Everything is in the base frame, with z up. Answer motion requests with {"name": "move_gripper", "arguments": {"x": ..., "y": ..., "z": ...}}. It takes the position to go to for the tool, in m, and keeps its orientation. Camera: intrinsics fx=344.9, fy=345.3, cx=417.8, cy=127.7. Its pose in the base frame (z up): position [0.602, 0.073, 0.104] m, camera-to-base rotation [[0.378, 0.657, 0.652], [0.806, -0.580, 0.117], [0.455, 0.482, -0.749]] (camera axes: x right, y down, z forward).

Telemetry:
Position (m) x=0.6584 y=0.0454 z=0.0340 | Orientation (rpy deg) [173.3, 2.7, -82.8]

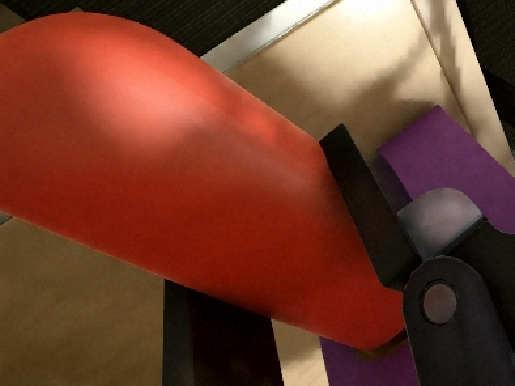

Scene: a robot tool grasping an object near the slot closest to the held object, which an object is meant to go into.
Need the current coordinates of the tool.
x=0.6584 y=0.0454 z=0.0340

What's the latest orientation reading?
[173.3, 2.7, -82.8]

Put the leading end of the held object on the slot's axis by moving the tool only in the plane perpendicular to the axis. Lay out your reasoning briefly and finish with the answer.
Now at x=0.6584 y=0.0454 z=0.0340
Move by x=0.0000 y=0.0006 z=-0.0001
x: 0.6584 + 0.0000 = 0.6584
y: 0.0454 + 0.0006 = 0.0460
z: 0.0340 - 0.0001 = 0.0339
Answer: {"name": "move_gripper", "arguments": {"x": 0.6584, "y": 0.0460, "z": 0.0339}}
